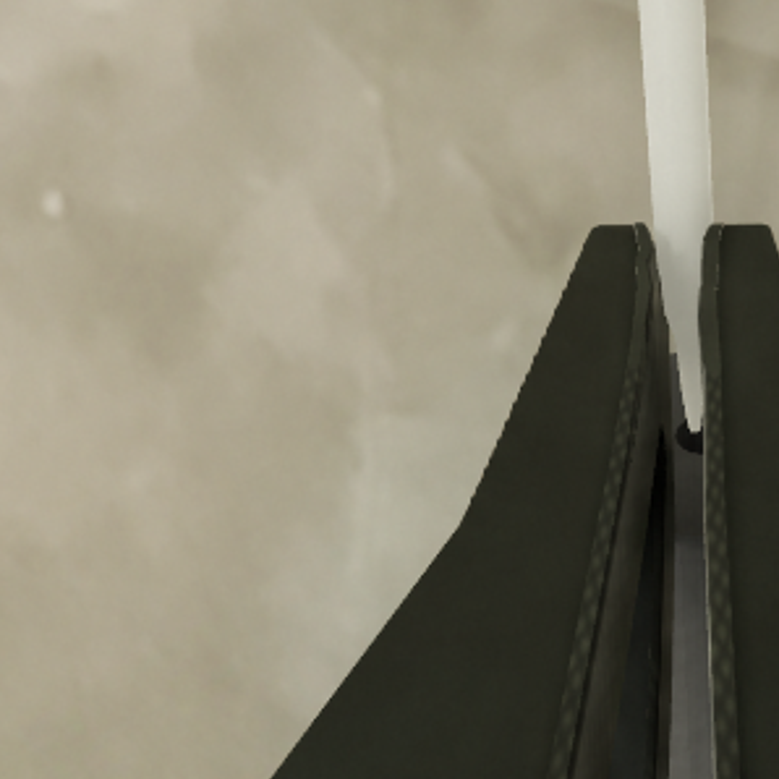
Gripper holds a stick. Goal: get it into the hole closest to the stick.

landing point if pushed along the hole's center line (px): (697, 505)
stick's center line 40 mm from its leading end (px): (672, 22)

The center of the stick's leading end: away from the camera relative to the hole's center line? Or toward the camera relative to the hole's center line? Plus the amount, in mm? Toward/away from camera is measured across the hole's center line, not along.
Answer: toward, 9.5 mm
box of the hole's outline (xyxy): [675, 417, 732, 454]
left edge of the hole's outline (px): (674, 435)
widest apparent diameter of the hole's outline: 57 px
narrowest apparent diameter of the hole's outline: 37 px

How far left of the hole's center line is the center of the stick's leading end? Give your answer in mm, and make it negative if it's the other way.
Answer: +0.8
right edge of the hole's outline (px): (732, 434)

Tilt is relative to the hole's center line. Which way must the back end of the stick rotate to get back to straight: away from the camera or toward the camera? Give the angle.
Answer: Away from the camera, 7°
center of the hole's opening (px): (703, 435)
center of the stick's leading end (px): (694, 430)
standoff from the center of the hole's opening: 8.2 mm
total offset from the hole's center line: 9.5 mm
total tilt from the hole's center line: 7°
